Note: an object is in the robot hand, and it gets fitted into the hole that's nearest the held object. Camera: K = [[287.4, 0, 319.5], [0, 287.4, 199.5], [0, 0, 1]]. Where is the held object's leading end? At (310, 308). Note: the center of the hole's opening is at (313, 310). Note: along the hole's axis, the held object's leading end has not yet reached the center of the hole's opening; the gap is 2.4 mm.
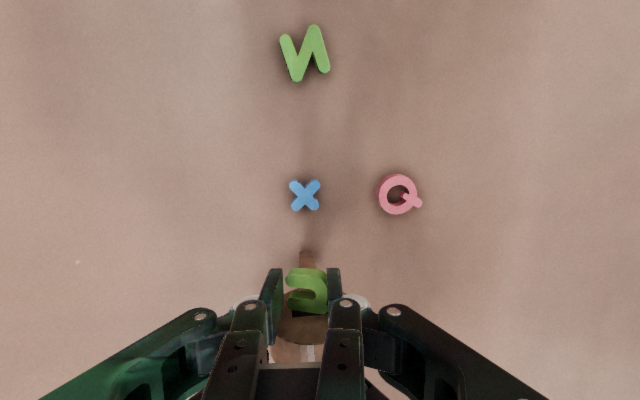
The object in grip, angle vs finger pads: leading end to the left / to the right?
right
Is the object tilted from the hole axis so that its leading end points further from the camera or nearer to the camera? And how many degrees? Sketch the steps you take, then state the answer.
Leading end at (310, 308)
20 mm back along its center line: (307, 277)
If it were straight, that would be at (308, 277)
The difference has a component of 0.5 px further from the camera
At about 0.92 px/mm, that's 0.5 / 0.92 = 0.5 mm
Its tail end leans asin(0.5 / 20) = 1° that way, so its leading end points nearer to the camera
=> nearer, 1 deg
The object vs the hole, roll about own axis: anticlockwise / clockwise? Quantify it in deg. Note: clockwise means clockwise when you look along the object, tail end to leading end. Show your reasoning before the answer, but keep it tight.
Across its leading end, its midline runs from (292, 307) to (328, 310)
Matched to the hole, that would run from (291, 311) to (328, 306)
So it's rolled about 19° clockwise
=> clockwise, 19 deg
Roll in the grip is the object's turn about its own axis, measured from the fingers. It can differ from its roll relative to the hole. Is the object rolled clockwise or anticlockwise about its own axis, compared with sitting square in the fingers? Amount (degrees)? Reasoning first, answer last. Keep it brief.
Across its leading end, its midline runs from (292, 307) to (328, 310)
Square in the fingers, that would run from (291, 310) to (329, 307)
So it's rolled about 14° clockwise
=> clockwise, 14 deg
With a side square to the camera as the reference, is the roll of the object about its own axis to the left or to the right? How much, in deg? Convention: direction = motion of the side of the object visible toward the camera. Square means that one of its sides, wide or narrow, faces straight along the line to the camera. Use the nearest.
left, 18 deg
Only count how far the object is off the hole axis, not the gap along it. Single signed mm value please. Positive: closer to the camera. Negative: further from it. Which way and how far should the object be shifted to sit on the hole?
-1.7
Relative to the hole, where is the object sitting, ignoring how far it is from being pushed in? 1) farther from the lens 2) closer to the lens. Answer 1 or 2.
2
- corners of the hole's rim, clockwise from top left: (291, 307), (333, 303), (335, 313), (291, 317)
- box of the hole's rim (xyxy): [291, 303, 335, 317]
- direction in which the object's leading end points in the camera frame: [0.07, 0.97, 0.23]
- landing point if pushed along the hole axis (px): (310, 312)
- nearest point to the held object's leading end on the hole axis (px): (312, 306)
